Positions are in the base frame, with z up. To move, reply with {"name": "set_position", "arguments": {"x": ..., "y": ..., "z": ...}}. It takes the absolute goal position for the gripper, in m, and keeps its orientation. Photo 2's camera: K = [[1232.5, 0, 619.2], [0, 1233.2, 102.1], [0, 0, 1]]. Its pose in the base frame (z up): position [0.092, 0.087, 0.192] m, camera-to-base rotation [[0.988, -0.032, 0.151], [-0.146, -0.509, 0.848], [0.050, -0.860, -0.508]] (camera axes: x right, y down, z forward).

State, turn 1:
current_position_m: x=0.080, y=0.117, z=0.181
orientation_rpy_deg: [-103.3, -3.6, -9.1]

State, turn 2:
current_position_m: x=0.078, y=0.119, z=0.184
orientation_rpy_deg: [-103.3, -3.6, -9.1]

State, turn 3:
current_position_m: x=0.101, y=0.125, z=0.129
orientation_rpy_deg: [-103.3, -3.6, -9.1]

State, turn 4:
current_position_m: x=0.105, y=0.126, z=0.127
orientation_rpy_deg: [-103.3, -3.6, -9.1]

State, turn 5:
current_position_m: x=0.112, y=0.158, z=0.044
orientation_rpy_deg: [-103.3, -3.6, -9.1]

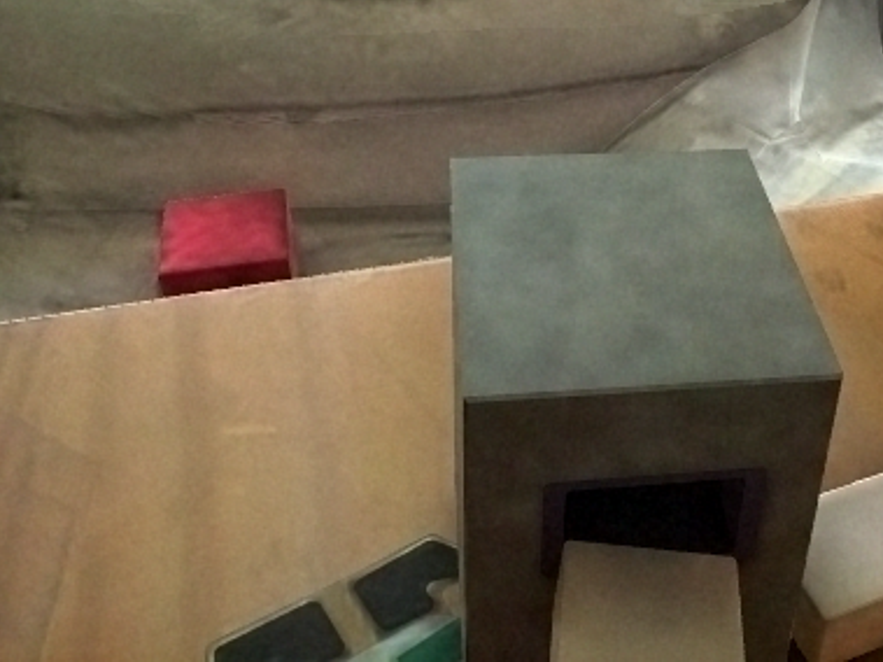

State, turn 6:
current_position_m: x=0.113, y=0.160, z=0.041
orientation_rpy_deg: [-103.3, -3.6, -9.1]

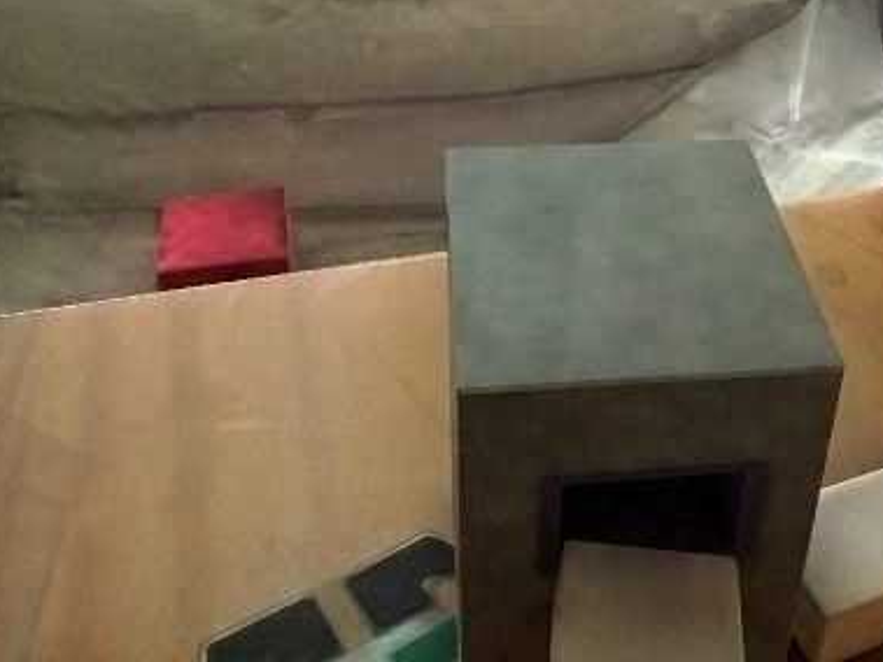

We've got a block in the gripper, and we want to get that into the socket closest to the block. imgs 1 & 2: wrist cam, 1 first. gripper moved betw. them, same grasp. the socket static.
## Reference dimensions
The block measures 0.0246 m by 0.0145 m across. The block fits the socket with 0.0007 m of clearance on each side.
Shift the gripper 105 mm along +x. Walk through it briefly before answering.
Now at x=0.113, y=0.160, z=0.041
Move by x=0.105, y=0.000, z=0.000
x: 0.113 + 0.105 = 0.218
y: 0.160 + 0.000 = 0.160
z: 0.041 + 0.000 = 0.041
Final answer: {"name": "set_position", "arguments": {"x": 0.218, "y": 0.160, "z": 0.041}}

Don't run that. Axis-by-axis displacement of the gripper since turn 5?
x=0.001, y=0.002, z=-0.003

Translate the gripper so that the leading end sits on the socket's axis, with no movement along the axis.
{"name": "set_position", "arguments": {"x": 0.114, "y": 0.160, "z": 0.050}}
